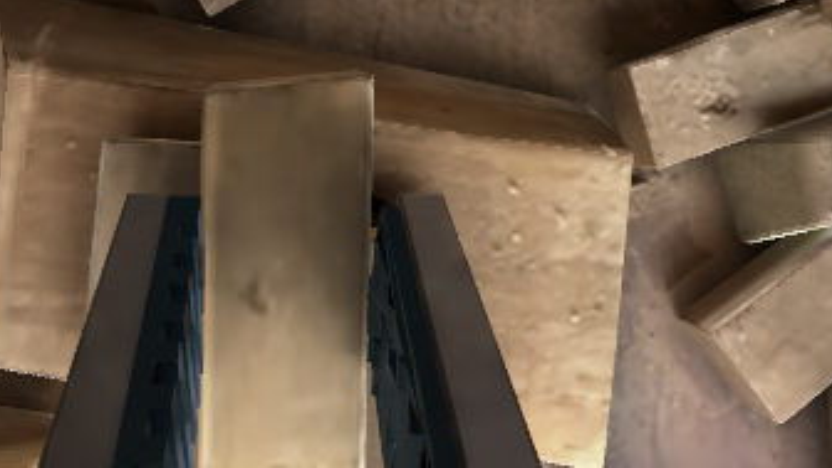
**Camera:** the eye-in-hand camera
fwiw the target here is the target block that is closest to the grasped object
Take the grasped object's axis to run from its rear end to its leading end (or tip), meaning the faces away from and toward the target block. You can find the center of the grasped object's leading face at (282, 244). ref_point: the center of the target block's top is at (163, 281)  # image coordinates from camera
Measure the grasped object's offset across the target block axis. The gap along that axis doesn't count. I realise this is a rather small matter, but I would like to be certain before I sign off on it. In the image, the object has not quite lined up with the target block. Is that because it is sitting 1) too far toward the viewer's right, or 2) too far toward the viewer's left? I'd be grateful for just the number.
1

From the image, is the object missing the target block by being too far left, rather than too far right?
No

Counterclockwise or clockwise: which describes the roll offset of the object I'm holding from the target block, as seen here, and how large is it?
Counterclockwise, 2°.

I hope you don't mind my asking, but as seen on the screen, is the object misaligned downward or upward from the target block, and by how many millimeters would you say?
Upward, 6.7 mm

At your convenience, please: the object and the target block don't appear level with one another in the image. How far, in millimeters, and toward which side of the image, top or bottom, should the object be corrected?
Toward the bottom, 6.7 mm

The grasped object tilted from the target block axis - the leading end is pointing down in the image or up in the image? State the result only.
Up

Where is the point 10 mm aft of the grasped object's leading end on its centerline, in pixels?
(283, 270)

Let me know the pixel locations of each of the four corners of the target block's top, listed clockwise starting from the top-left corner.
(99, 136), (249, 143), (232, 438), (69, 432)

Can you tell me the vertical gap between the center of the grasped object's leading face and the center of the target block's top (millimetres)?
6.0 mm

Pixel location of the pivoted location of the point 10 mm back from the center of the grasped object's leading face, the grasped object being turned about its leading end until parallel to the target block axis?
(282, 258)

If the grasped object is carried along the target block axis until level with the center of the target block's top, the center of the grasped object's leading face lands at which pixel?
(282, 236)
